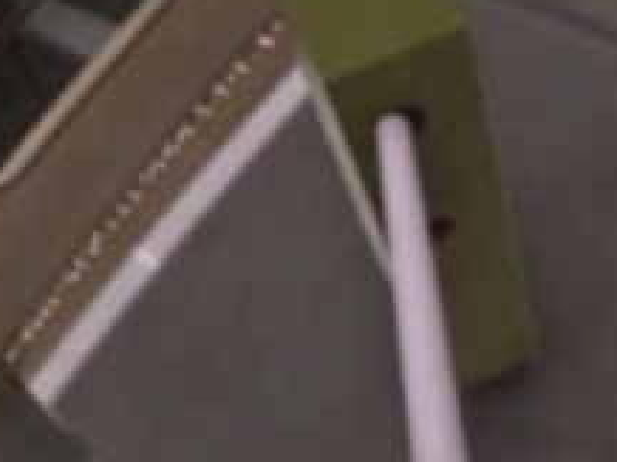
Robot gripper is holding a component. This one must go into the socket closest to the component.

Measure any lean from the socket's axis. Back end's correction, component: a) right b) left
a
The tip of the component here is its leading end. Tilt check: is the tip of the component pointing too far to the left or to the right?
right
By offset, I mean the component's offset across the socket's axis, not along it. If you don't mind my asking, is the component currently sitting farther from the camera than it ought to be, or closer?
closer
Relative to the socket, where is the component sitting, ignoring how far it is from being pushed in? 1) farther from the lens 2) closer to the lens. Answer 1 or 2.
2
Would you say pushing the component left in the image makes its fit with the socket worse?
Yes
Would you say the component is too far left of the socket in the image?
Yes
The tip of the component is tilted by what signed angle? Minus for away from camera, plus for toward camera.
-10.1°
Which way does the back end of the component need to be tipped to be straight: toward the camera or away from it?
The back end needs to be tipped away from the camera.
